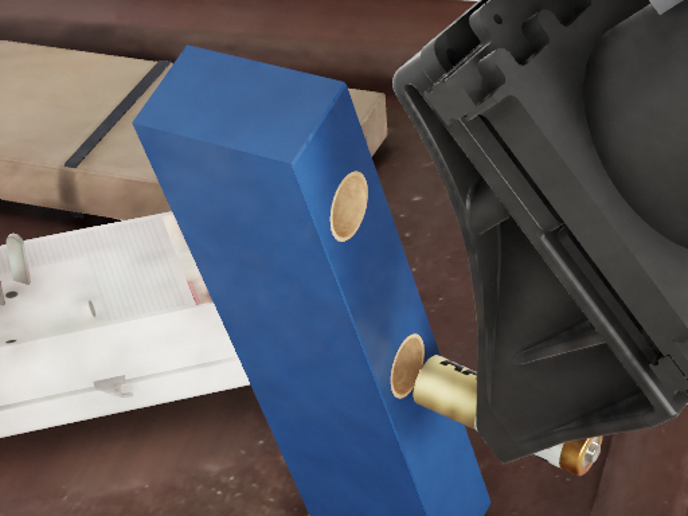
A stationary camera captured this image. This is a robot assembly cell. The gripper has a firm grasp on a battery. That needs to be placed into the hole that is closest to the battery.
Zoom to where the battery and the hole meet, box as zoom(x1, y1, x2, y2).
zoom(360, 310, 520, 470)
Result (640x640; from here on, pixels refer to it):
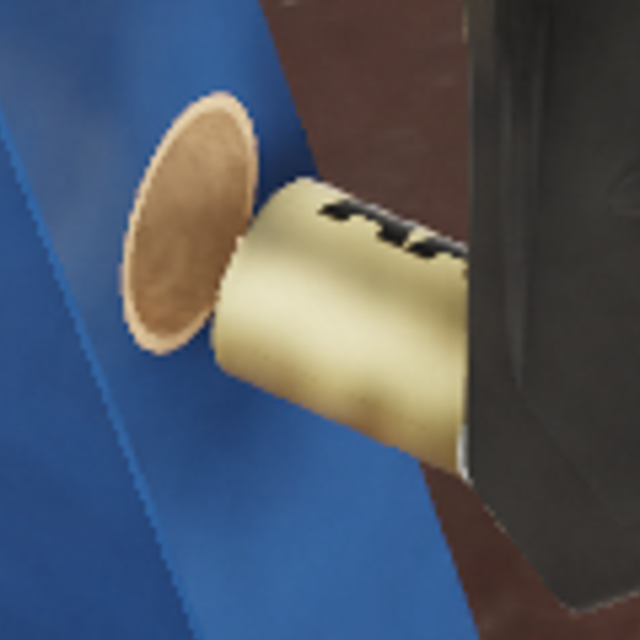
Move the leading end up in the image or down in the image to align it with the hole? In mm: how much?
Up, 2 mm
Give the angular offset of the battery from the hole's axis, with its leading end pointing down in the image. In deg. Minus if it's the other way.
-7
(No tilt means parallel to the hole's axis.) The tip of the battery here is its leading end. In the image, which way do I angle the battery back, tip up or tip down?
Tip down
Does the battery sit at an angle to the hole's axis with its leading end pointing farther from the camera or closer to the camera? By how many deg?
Closer, 4°
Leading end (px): (262, 273)
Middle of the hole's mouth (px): (190, 223)
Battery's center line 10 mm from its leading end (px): (394, 331)
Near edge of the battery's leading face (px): (226, 263)
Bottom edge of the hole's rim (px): (156, 337)
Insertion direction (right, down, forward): [-0.85, -0.24, 0.47]
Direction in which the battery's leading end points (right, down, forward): [-0.84, -0.36, 0.40]
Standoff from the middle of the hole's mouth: 6 mm
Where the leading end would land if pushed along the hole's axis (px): (186, 250)
